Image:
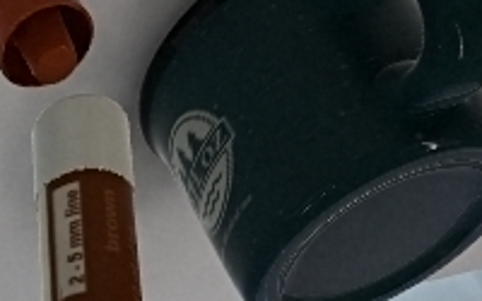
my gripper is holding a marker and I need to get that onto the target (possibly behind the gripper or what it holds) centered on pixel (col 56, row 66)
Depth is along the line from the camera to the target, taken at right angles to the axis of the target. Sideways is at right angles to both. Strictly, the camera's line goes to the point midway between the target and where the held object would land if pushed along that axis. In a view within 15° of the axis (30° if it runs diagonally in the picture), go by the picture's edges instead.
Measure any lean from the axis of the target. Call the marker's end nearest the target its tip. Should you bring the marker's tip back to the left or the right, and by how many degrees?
The left, 17°
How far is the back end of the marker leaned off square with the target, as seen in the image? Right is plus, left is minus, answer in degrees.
-17°
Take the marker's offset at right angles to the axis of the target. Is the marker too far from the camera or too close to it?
Too far from the camera, by 5.3 mm.
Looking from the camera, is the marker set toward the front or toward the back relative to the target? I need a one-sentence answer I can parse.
It is set toward the back.
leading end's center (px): (79, 126)
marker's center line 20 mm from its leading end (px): (86, 215)
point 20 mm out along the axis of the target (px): (94, 143)
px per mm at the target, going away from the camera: 3.9
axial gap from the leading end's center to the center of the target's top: 10.5 mm
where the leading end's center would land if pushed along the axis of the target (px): (60, 87)
